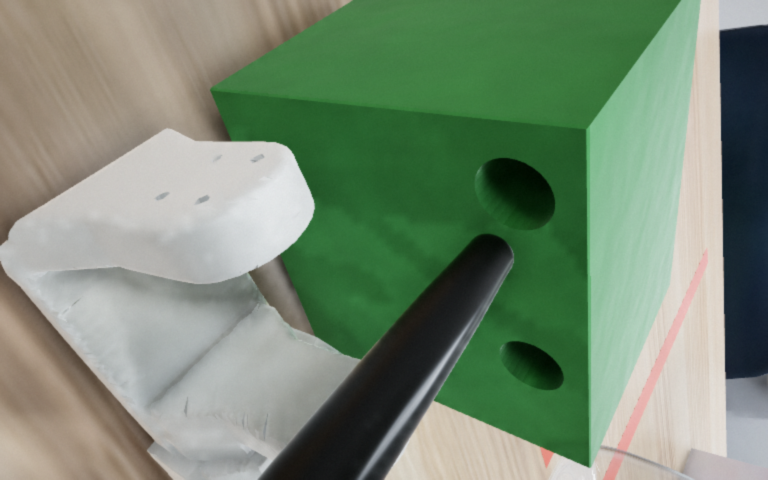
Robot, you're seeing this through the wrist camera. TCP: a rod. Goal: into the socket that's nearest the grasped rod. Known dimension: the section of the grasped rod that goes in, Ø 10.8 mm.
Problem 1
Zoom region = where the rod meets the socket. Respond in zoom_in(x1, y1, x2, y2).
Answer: zoom_in(350, 90, 650, 390)
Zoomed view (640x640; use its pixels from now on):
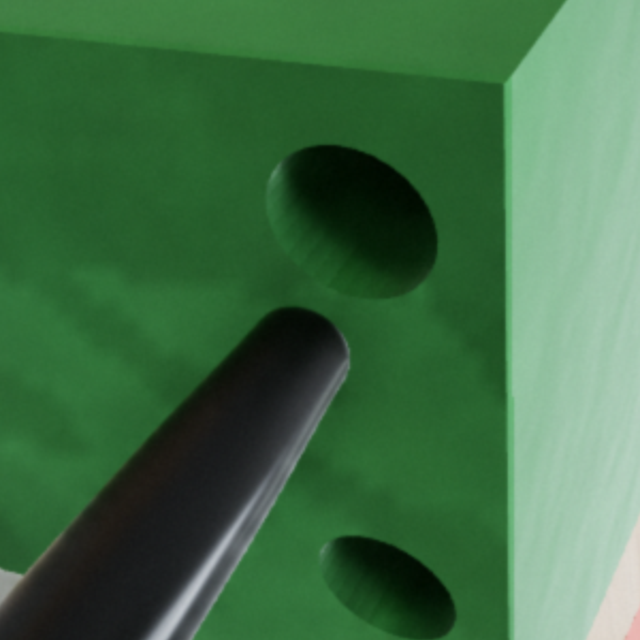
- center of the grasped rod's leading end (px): [314, 332]
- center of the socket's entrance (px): [348, 224]
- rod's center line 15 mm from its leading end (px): [209, 473]
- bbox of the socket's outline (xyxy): [266, 145, 437, 299]
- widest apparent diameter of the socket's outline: 186 px
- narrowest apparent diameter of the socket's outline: 136 px
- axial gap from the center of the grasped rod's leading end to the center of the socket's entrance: 0.68 cm
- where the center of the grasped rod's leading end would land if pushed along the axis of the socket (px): [355, 277]
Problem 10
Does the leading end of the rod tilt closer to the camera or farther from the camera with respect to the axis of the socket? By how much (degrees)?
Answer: 1° closer
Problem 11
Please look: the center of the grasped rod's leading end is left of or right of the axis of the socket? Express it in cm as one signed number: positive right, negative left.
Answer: 0.27
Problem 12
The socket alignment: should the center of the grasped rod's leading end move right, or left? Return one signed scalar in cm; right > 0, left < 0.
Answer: -0.27
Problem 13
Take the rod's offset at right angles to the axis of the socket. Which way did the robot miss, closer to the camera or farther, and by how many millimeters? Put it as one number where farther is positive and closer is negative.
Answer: +3.9 mm
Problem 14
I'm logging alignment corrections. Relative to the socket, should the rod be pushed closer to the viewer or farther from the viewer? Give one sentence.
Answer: It should be pushed closer to the viewer.
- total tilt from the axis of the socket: 1°
